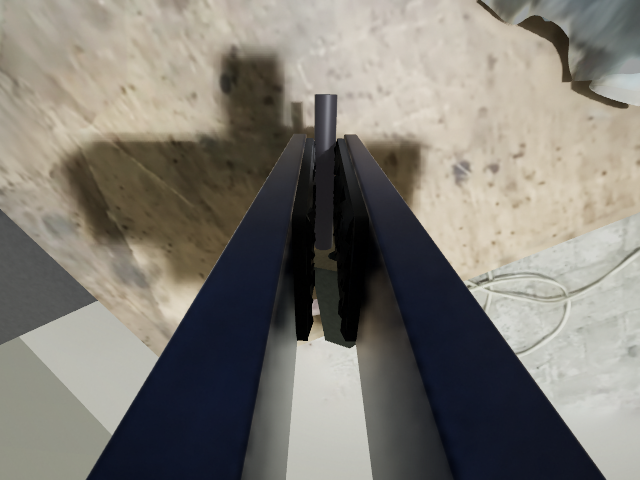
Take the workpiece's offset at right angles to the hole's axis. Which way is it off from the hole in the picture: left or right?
Left

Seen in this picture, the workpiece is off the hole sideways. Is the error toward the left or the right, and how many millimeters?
Toward the left, 4.2 mm

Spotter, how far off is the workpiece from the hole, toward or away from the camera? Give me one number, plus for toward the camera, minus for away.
+3.8 mm

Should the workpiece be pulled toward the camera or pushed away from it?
pushed

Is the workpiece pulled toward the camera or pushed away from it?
pulled

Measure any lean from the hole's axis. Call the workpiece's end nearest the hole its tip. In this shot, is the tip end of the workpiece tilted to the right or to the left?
It's tilted to the left.
